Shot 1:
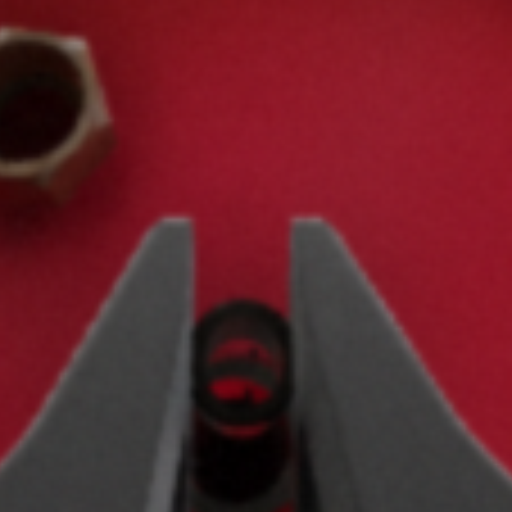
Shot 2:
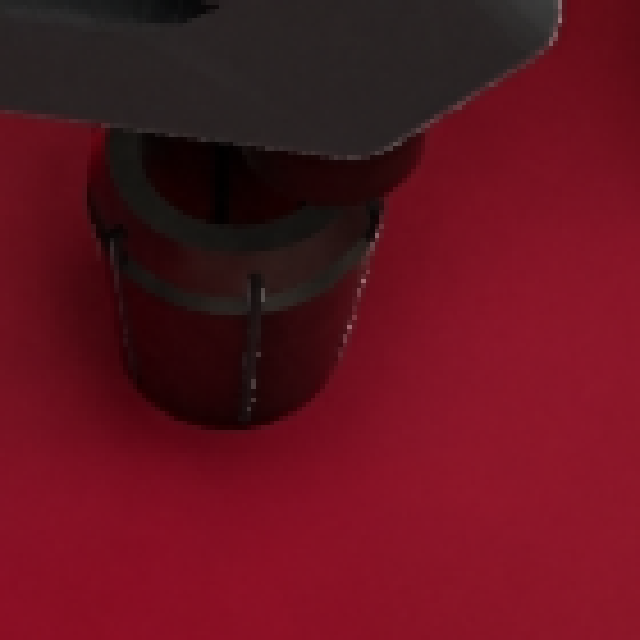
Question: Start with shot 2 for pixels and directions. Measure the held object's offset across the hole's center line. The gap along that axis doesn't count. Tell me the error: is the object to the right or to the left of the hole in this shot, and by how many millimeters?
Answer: To the right, 4.8 millimeters
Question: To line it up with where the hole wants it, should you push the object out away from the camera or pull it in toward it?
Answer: Push out
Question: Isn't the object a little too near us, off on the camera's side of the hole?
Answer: Yes
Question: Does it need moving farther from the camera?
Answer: Yes.
